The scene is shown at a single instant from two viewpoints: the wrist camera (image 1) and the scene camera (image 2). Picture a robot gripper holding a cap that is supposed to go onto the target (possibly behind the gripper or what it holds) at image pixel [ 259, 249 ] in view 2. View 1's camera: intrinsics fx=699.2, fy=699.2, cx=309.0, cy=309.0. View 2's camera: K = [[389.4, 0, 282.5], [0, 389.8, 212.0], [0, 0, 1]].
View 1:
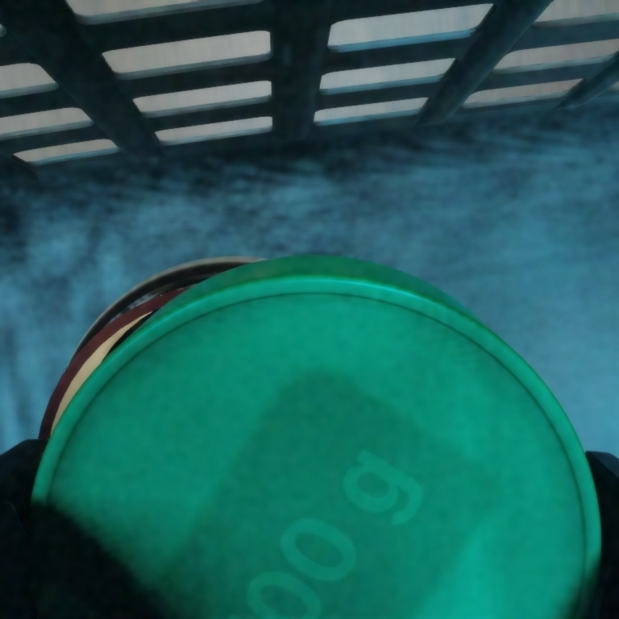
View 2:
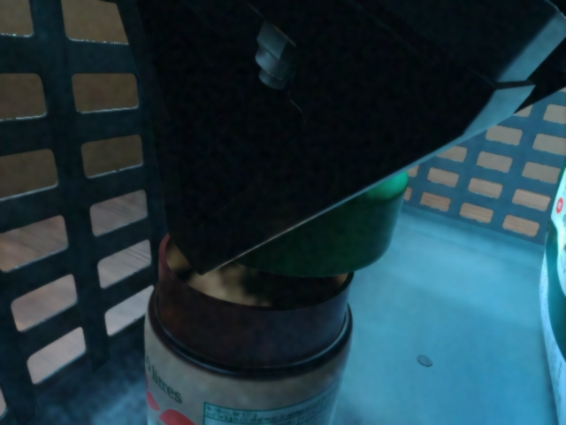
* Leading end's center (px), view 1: (313,491)
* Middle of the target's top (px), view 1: (229,473)
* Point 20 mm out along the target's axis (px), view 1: (221,522)
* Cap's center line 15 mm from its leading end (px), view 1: (313,542)
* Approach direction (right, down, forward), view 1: [-0.06, -0.08, 0.99]
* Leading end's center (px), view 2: (287,210)
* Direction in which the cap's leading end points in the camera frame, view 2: [-0.14, 0.86, 0.48]
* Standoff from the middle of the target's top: 10 mm
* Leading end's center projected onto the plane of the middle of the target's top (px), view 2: (283,237)
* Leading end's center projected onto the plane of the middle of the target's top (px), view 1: (309,470)
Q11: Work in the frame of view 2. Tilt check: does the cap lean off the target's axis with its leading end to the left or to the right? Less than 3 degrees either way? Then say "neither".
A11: neither
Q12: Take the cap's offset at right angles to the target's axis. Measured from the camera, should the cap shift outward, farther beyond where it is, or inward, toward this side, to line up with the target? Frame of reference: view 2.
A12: Inward
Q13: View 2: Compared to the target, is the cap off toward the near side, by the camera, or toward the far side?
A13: Toward the far side, 10 mm.
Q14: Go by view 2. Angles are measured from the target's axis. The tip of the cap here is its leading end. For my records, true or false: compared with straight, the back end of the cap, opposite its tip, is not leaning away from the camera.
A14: True
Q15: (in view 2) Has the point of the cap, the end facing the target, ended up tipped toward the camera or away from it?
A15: Away from it
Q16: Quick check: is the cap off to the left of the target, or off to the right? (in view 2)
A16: It's off to the right.
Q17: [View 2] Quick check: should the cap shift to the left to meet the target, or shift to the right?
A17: It should shift to the left.
